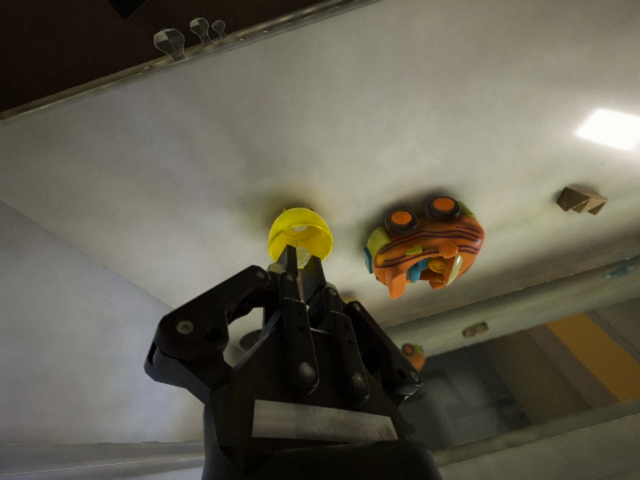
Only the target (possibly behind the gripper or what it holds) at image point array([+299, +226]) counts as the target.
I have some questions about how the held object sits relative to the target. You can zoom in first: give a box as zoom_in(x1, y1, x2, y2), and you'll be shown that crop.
zoom_in(230, 200, 330, 300)
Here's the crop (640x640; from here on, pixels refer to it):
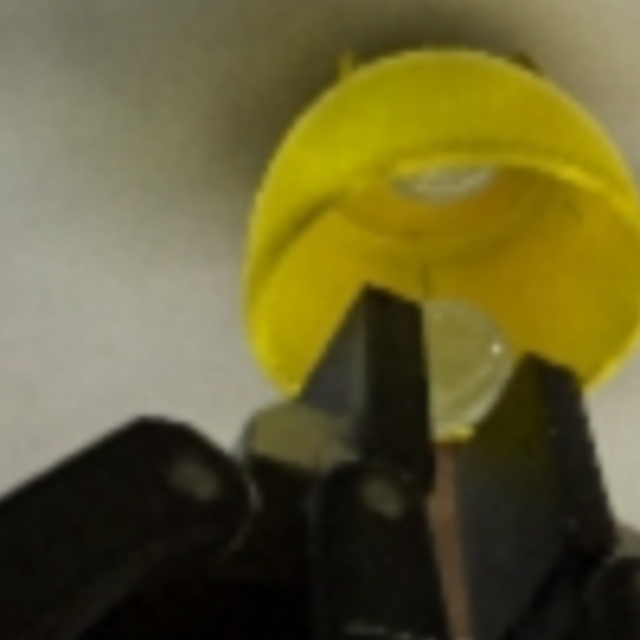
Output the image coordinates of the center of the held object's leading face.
x=434, y=358
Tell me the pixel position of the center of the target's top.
x=445, y=169
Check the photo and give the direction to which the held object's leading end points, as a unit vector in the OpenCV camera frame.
[-0.16, -0.50, 0.85]
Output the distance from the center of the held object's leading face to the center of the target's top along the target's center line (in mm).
36.2 mm
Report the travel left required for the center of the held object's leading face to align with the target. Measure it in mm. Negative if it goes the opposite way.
-6.1
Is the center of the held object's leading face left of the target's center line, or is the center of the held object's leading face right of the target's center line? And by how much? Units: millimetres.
left, 6.1 mm
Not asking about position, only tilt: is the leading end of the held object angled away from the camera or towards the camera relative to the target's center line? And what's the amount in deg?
away, 15 deg
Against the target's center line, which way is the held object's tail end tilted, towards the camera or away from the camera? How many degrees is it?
towards, 15 deg
